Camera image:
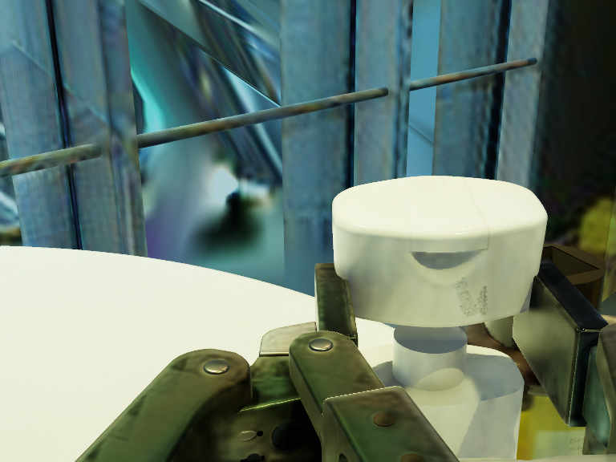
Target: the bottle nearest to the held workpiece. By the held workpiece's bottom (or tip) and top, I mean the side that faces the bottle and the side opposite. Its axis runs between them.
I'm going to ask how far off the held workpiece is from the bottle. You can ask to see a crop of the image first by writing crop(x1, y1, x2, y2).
crop(310, 150, 570, 410)
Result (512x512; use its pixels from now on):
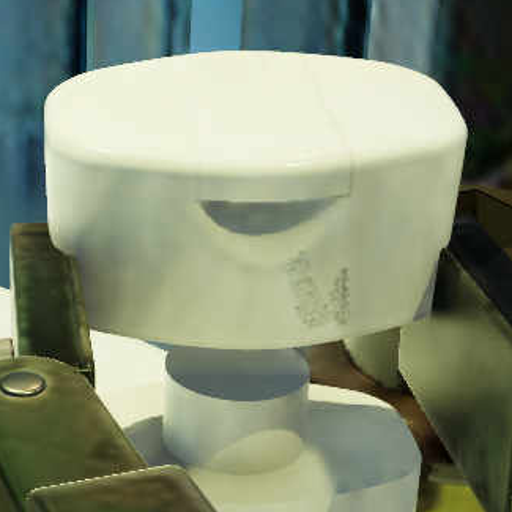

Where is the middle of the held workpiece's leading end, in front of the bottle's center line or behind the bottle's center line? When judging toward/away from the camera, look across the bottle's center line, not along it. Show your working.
Bottom at (240, 275), bottle at (236, 363)
Gap along the axis ≈ 13.3 mm
Pushed straight on, it lands at (236, 374)
Its miss has a component of 10.4 px toward the viewer
Scale that way ≈ 3.84 px/mm
Offset = 10.4 / 3.84 = 2.7 mm
=> in front

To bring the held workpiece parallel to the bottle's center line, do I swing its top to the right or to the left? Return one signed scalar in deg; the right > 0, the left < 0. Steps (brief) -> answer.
Bottom at (240, 275)
20 mm back along its center line: (249, 128)
If it were straight, that would be at (246, 118)
The difference has a component of 3.3 px to the right
At about 8.85 px/mm, that's 3.3 / 8.85 = 0.4 mm
Its top leans asin(0.4 / 20) = 1° that way, so its bottom points to the left
=> -1

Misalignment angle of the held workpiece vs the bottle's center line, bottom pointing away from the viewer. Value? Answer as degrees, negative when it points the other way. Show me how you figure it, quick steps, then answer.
If it were straight, the held workpiece would be seen about 65° from end-on
It's seen about 57° from end-on
Its top leans 65 - 57 = 8° toward the viewer, so its bottom points away from the viewer
=> 8

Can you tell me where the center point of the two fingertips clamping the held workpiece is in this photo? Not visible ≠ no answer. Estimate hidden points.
(233, 290)

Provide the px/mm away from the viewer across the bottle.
3.8

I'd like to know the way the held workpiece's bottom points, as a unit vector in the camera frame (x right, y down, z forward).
[0.03, 0.88, 0.48]

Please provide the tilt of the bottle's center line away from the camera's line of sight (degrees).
62°

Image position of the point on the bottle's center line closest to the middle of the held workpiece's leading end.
(240, 266)
